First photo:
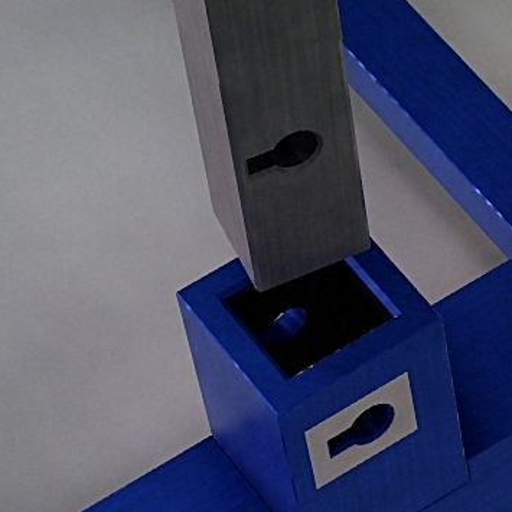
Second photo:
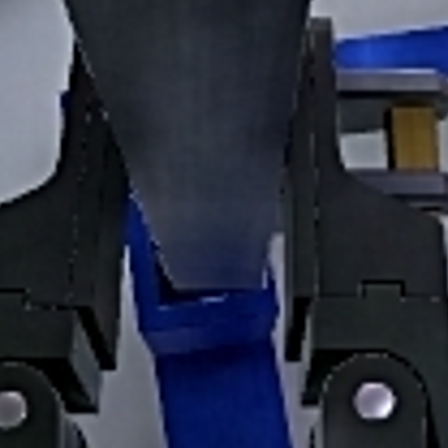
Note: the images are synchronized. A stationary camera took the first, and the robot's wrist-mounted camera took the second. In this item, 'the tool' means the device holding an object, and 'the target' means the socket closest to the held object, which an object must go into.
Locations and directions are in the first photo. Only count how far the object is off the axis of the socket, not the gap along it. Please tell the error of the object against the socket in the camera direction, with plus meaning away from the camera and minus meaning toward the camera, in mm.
+4.8 mm
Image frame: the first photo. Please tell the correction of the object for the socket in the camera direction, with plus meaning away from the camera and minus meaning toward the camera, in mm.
-4.8 mm
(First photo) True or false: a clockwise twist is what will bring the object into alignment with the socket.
False
